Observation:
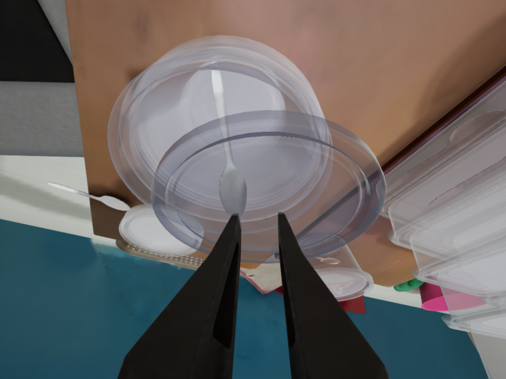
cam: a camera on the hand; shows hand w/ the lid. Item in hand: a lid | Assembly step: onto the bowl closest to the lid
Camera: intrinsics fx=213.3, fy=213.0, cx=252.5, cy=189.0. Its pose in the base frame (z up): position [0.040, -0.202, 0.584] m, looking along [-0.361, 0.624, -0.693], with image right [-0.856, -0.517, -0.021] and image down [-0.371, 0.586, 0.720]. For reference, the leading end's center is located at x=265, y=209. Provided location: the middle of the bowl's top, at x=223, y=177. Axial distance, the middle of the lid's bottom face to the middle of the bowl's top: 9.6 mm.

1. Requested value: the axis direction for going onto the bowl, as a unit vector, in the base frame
[0.00, 0.00, -1.00]
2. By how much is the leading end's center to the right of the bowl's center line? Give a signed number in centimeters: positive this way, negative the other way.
2.45
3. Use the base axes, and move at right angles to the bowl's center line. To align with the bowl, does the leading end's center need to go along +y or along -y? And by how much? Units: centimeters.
-y, 0.04 cm
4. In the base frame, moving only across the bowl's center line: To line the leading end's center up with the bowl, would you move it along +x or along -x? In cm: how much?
+x, 2.77 cm
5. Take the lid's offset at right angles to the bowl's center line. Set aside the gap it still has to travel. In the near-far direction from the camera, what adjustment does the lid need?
Move it nearer the camera.
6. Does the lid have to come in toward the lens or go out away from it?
in
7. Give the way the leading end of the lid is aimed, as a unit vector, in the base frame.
[0.03, -0.04, -1.00]
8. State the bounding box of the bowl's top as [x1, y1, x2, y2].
[106, 57, 332, 234]
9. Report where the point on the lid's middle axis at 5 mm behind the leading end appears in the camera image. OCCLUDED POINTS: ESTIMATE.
x=265, y=216
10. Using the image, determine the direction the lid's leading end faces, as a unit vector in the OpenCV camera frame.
[0.02, -0.75, 0.66]
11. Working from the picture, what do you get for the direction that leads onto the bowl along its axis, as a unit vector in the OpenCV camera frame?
[0.02, -0.72, 0.69]
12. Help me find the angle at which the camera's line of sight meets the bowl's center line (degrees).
44°
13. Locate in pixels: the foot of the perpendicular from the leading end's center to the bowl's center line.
x=221, y=190
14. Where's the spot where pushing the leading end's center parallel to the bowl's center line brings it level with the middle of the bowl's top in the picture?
x=265, y=196
